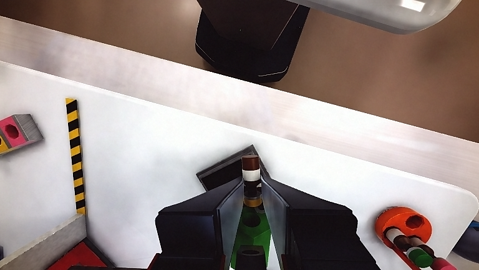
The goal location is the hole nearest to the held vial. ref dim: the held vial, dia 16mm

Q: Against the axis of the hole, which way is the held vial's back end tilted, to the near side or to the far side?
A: far side

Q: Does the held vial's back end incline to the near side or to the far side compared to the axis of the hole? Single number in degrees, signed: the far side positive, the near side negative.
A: 9

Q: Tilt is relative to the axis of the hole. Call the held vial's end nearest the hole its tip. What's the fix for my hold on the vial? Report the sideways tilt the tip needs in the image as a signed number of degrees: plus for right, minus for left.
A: -8°

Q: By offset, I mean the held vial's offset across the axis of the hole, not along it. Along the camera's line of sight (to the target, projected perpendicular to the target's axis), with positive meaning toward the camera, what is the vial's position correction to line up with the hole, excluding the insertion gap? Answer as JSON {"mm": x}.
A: {"mm": -4.0}

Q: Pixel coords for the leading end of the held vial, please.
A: (252, 202)

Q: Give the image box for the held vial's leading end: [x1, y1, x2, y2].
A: [244, 198, 261, 207]

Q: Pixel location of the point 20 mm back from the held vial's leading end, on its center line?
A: (251, 180)

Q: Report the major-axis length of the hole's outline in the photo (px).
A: 19

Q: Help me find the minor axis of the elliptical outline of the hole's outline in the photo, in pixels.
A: 14

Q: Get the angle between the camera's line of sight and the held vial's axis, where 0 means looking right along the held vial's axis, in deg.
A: 64

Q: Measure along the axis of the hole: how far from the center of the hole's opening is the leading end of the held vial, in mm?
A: 21.2 mm

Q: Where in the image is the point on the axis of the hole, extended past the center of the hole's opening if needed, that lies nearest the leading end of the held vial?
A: (252, 199)

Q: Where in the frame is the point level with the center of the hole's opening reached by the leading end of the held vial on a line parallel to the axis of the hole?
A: (251, 222)

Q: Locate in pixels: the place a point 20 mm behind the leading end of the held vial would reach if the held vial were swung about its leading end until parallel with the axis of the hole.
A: (254, 182)

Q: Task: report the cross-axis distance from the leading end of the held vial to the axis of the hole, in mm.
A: 4.1
